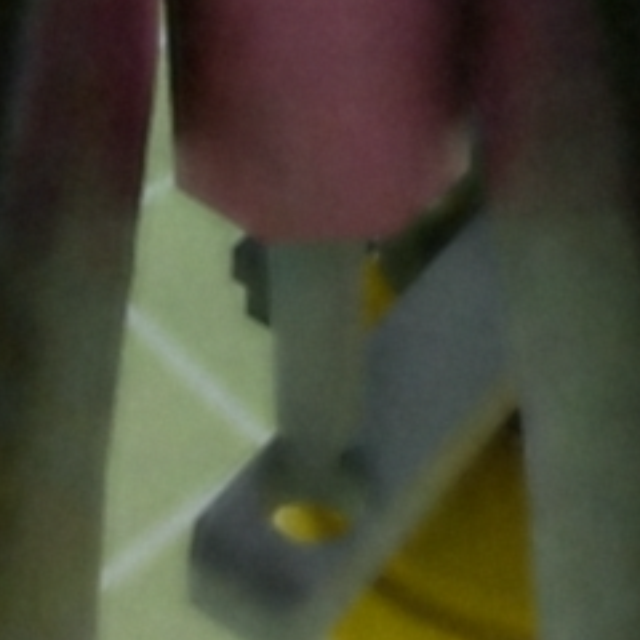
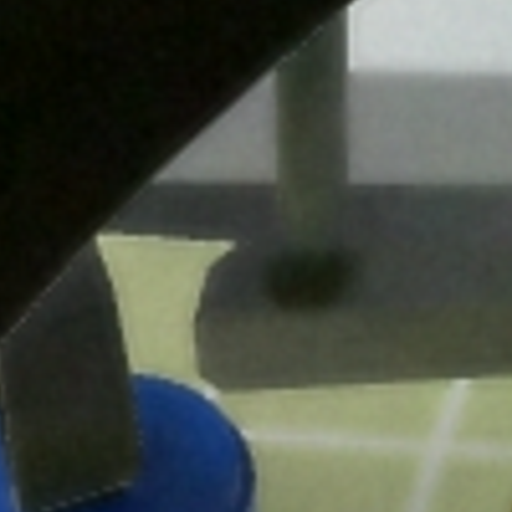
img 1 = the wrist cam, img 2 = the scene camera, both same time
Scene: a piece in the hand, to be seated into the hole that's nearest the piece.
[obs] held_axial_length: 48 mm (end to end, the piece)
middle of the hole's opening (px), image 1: (313, 489)
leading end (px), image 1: (316, 461)
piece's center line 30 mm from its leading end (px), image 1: (317, 84)
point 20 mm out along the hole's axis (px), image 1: (334, 276)
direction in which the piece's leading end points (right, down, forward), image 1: [-0.04, 0.77, 0.64]
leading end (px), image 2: (314, 252)
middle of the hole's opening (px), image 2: (307, 277)
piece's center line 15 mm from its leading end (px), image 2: (311, 73)
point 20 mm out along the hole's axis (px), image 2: (295, 49)
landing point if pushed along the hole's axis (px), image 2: (315, 274)
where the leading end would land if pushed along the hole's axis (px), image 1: (314, 480)
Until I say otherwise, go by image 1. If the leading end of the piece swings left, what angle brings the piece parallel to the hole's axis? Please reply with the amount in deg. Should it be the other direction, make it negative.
4
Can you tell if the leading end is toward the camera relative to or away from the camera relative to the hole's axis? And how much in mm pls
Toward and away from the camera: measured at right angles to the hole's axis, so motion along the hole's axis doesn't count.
away, 1 mm
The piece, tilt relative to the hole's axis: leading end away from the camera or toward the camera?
toward
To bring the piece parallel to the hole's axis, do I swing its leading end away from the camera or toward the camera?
away
